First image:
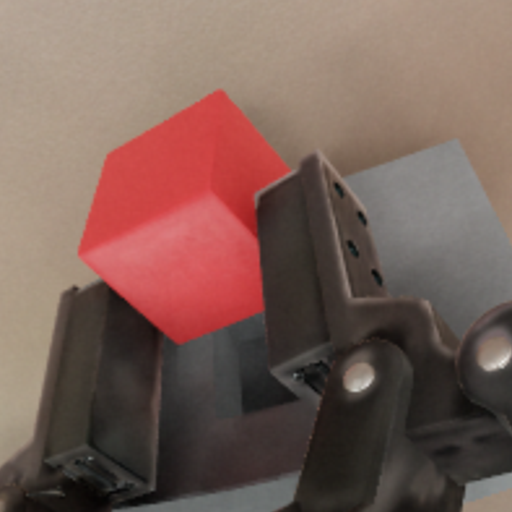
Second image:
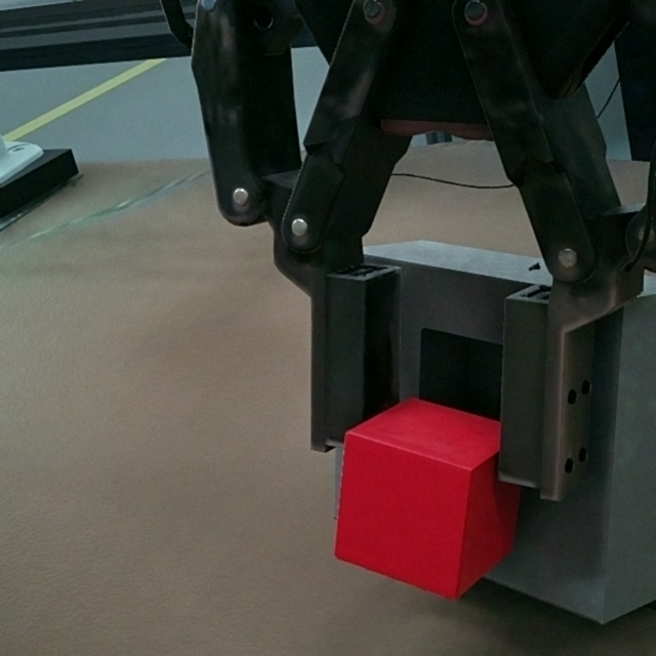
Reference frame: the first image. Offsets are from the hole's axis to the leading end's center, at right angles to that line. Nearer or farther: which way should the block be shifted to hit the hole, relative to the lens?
Nearer
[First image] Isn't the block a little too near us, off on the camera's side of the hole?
No
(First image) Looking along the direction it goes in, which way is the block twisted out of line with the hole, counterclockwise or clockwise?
It's twisted 6° clockwise out of line.
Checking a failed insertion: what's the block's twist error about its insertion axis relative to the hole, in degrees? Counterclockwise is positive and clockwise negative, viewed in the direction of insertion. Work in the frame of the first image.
-6°
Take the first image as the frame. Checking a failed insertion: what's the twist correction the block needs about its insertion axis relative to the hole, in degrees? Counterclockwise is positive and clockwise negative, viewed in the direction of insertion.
6°
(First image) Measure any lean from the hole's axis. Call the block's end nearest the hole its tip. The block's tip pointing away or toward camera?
toward
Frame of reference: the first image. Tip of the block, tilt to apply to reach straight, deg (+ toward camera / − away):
-6°
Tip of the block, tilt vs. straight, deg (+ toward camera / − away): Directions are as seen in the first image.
6°
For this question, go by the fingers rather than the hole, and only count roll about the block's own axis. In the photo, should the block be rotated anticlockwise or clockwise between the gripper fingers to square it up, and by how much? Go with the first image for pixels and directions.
It should be rotated 6° anticlockwise between the fingers.
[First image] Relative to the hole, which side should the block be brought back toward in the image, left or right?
Right
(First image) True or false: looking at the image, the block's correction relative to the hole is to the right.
True
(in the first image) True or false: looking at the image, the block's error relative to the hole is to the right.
False
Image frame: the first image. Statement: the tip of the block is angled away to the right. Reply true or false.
true
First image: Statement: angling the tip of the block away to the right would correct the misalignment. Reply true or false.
false
